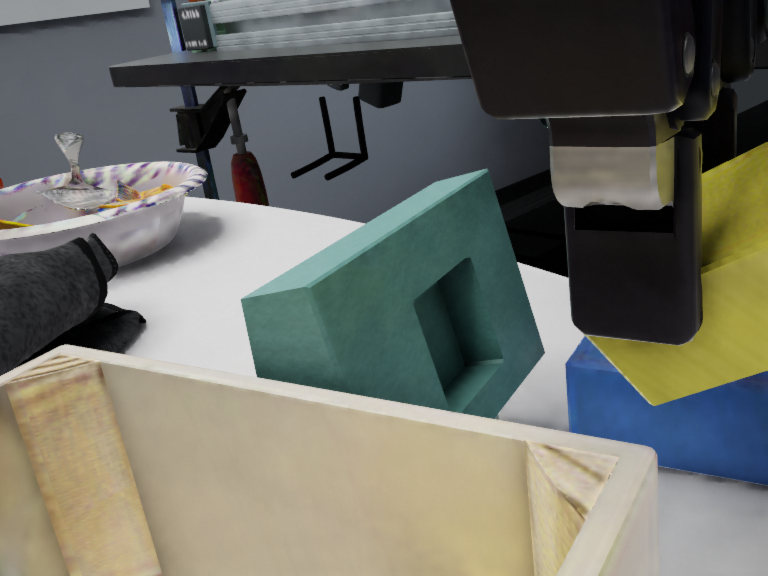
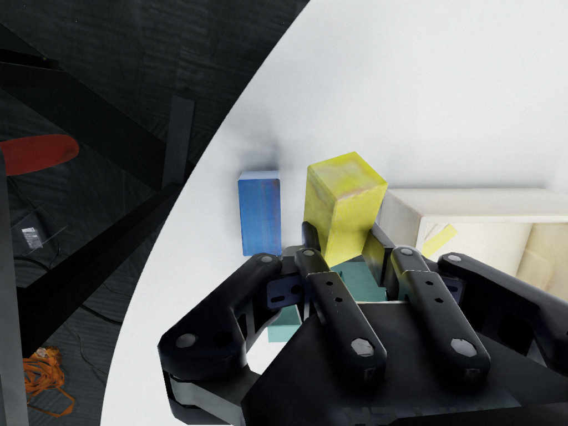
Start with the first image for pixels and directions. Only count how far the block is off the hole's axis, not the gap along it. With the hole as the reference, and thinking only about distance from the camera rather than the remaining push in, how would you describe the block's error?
Closer to the camera than the target
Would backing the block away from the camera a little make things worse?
No
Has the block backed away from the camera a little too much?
No
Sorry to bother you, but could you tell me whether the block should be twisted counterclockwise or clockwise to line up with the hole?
Clockwise
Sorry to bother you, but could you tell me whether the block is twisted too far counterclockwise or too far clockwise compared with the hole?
Counterclockwise
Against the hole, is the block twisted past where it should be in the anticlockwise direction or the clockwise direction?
anticlockwise
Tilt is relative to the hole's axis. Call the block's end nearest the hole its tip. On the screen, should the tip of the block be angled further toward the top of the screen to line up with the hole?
Yes
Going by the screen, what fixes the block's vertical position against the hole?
Bring it higher
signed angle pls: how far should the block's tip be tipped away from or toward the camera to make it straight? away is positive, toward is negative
-5°
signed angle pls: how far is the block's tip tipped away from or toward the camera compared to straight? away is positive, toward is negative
+5°
